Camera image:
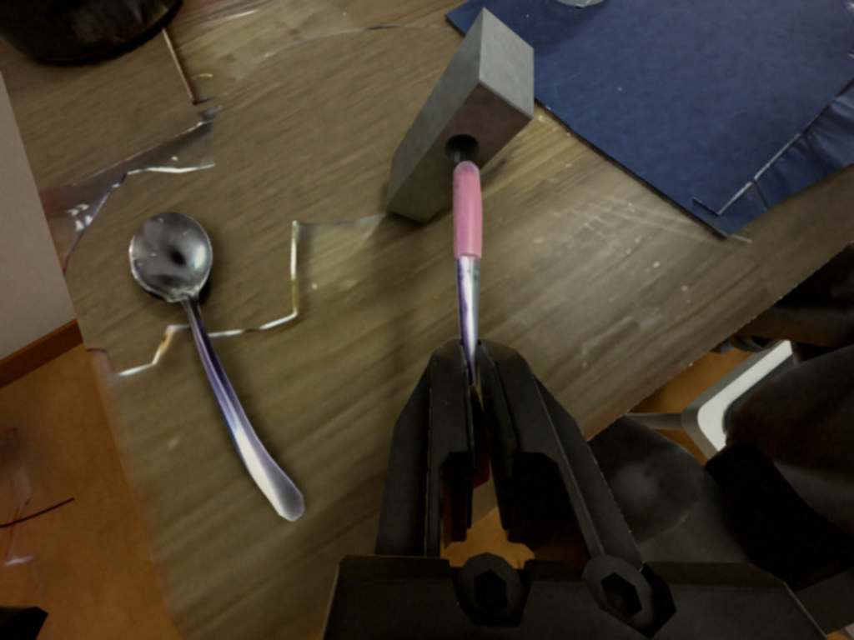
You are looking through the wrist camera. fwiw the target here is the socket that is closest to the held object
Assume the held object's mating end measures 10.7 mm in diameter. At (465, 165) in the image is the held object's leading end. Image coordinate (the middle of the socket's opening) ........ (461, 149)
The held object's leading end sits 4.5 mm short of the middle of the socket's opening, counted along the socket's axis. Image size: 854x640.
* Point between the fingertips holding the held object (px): (469, 344)
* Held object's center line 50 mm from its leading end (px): (467, 276)
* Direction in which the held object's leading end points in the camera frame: [0.03, -0.95, 0.30]
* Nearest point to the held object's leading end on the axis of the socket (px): (461, 157)
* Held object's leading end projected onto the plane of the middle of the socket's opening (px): (466, 156)
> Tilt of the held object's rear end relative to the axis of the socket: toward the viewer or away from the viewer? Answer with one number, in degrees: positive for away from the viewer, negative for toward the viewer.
-1
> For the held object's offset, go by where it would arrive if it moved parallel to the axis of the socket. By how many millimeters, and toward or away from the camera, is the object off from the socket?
3.9 mm away from the camera.
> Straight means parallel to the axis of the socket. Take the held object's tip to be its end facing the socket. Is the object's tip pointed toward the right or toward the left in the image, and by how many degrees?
Toward the left, 4°
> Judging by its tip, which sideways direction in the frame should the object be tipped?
Right
